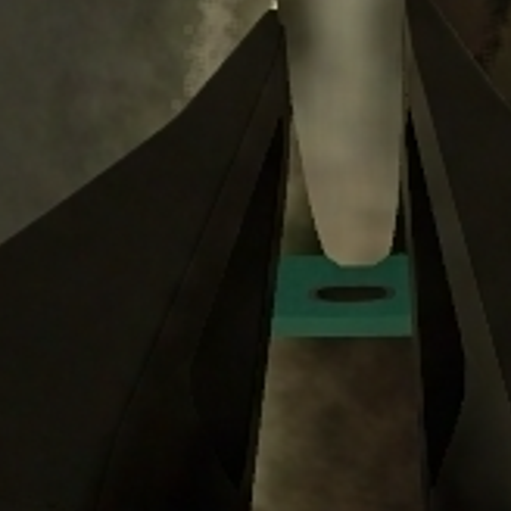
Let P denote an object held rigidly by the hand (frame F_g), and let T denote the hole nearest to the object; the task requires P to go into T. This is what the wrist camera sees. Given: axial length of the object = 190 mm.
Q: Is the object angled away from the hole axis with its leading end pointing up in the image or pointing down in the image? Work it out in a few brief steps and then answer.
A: Leading end at [358, 264]
50 mm back along its center line: [346, 94]
If it were straight, that would be at [319, 188]
The difference has a component of 99.6 px up in the image
At about 6.67 px/mm, that's 99.6 / 6.67 = 14.9 mm
Its rear end leans asin(14.9 / 50) = 17° that way, so its leading end points down in the image
=> Down
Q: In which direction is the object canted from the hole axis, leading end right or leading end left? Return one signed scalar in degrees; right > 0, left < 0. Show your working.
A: Leading end at [358, 264]
50 mm back along its center line: [346, 94]
If it were straight, that would be at [319, 188]
The difference has a component of 23.6 px right
At about 7.35 px/mm, that's 23.6 / 7.35 = 3.2 mm
Its rear end leans asin(3.2 / 50) = 4° that way, so its leading end points left
=> -4
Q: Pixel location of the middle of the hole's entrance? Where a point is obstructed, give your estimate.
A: [351, 294]
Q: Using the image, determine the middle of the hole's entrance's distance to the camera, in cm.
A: 19.0 cm
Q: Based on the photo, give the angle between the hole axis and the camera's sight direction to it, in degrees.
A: 12°
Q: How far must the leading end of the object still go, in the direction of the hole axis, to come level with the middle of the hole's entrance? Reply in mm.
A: Unclear when looking along the axis: probably 20 to 40 mm. A side view would settle it.
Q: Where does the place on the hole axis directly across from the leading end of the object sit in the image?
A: [331, 265]
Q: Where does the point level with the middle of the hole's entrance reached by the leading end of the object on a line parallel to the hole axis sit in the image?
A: [373, 293]
